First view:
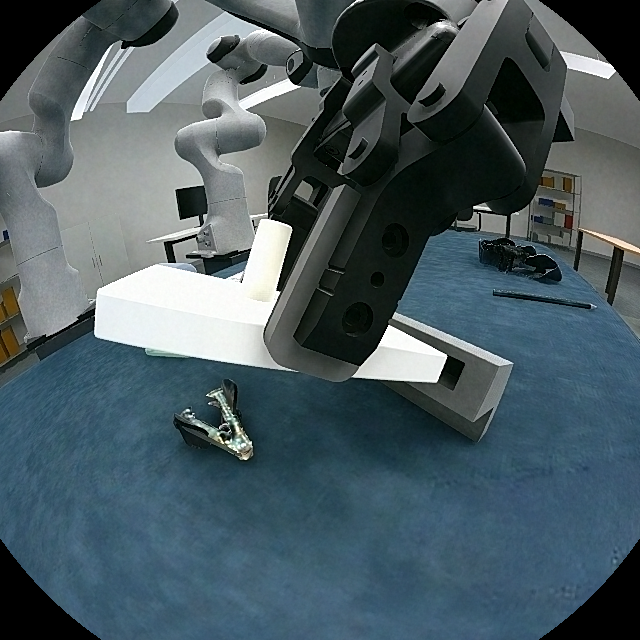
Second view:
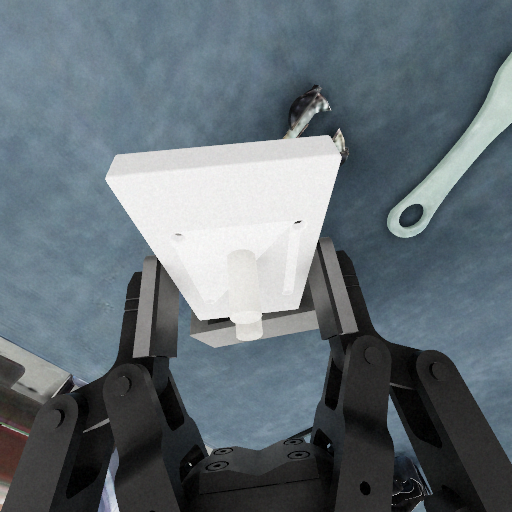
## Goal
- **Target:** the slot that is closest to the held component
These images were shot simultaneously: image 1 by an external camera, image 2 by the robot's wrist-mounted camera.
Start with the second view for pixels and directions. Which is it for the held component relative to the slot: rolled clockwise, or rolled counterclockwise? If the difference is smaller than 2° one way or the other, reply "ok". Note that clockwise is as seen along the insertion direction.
ok
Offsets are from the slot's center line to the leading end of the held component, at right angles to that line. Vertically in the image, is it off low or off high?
Low
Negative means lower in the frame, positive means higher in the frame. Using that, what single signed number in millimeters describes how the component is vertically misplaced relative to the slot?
-3 mm
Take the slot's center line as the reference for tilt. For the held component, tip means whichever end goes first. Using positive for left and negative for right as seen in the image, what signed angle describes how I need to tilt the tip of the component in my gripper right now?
-14°
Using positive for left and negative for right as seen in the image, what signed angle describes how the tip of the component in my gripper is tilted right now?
14°
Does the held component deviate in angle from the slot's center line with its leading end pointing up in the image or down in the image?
Down
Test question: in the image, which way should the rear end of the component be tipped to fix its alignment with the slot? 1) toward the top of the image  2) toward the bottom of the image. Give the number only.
2
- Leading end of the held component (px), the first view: (393, 340)
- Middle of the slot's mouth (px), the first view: (400, 347)
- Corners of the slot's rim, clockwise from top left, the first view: (358, 313), (465, 363), (453, 391), (351, 335)
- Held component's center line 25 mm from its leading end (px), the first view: (343, 330)
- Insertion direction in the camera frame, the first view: [0.76, 0.11, 0.63]
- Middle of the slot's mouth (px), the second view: (251, 306)
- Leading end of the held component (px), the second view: (248, 306)
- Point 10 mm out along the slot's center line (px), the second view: (246, 301)
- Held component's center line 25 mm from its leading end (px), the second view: (245, 287)
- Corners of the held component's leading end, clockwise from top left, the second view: (200, 304), (295, 293), (298, 309), (199, 320)
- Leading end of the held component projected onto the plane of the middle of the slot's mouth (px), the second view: (252, 311)
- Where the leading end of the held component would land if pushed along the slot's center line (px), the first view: (402, 341)
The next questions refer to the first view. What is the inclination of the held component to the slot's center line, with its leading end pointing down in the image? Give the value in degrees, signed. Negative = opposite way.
4
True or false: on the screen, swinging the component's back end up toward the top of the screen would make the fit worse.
True
